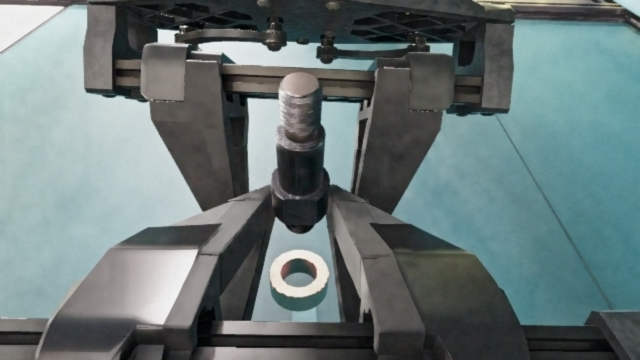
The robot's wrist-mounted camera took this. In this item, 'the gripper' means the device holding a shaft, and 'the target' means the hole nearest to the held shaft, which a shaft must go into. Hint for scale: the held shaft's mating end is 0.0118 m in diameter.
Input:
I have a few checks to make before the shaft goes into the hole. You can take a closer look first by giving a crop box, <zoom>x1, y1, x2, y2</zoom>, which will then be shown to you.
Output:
<zoom>170, 110, 420, 360</zoom>
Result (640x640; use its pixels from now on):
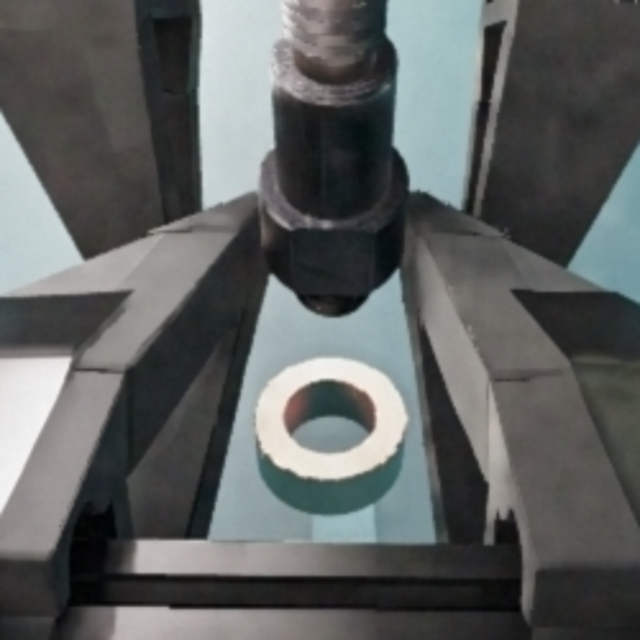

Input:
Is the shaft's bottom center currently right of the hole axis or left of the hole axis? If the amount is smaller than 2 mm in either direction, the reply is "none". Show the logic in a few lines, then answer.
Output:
Bottom at (331, 288), hole at (330, 415)
Gap along the axis ≈ 28.0 mm
Pushed straight in, it lands at (332, 407)
Its miss has a component of 1.9 px right
Scale that way ≈ 6.04 px/mm
Offset = 1.9 / 6.04 = 0.3 mm
So: none

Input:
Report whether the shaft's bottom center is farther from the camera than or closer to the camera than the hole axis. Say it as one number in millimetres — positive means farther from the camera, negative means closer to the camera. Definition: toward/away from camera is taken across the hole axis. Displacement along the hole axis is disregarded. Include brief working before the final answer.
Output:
Bottom at (331, 288), hole at (330, 415)
Gap along the axis ≈ 28.0 mm
Pushed straight in, it lands at (332, 407)
Its miss has a component of 7.5 px farther from the camera
Scale that way ≈ 4.82 px/mm
Offset = 7.5 / 4.82 = 1.6 mm
So: 1.6

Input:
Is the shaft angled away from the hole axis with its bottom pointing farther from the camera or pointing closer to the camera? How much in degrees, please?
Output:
farther, 11°
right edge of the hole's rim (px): (377, 414)
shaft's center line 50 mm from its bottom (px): (332, 47)
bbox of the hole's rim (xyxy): [283, 379, 376, 454]
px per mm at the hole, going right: 6.1
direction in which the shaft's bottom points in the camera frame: [-0.04, 0.63, 0.77]
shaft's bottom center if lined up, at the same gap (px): (329, 296)
